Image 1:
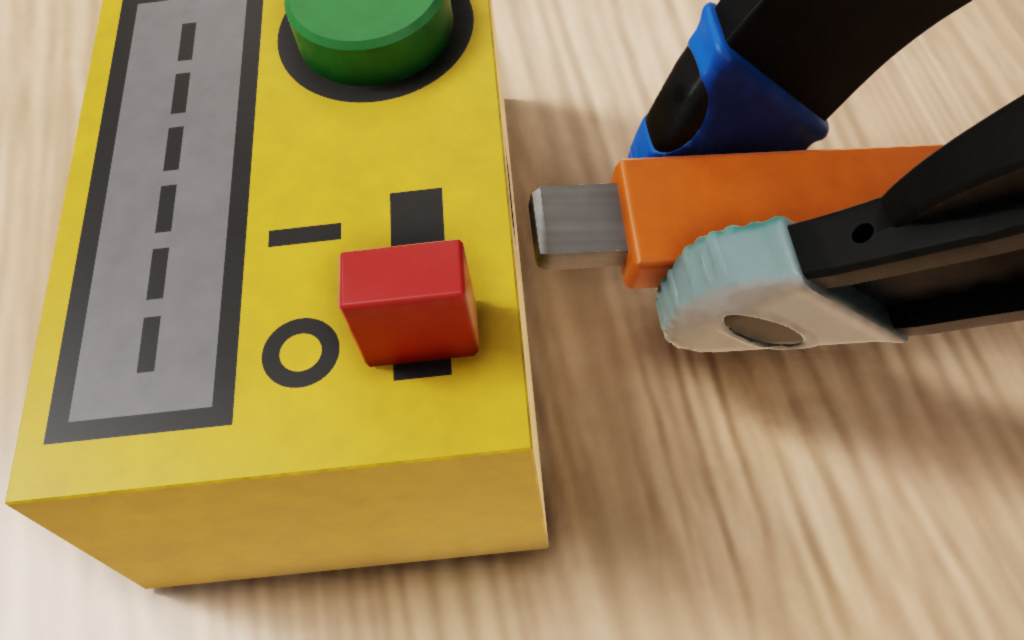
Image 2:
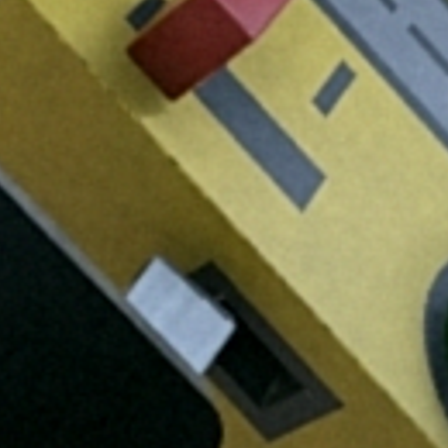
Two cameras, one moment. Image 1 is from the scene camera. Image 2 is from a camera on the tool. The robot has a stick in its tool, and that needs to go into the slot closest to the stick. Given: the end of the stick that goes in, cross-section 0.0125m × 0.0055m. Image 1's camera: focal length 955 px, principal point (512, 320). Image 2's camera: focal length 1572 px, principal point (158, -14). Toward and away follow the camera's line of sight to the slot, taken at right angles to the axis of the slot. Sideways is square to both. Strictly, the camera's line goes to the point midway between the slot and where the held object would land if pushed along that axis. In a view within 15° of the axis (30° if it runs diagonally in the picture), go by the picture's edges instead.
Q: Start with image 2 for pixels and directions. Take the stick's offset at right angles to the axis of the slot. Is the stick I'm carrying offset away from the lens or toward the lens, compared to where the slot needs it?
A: It's offset toward the lens.

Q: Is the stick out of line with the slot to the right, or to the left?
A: left

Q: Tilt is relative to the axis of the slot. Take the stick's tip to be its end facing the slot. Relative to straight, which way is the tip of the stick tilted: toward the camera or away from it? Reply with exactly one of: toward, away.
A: toward

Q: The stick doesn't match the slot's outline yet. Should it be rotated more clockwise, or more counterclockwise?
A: It should be rotated more clockwise.

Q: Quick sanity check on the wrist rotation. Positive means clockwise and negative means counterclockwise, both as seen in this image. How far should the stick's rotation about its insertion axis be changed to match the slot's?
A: 8°

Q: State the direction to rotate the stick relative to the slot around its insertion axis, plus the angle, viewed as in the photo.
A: clockwise, 8°
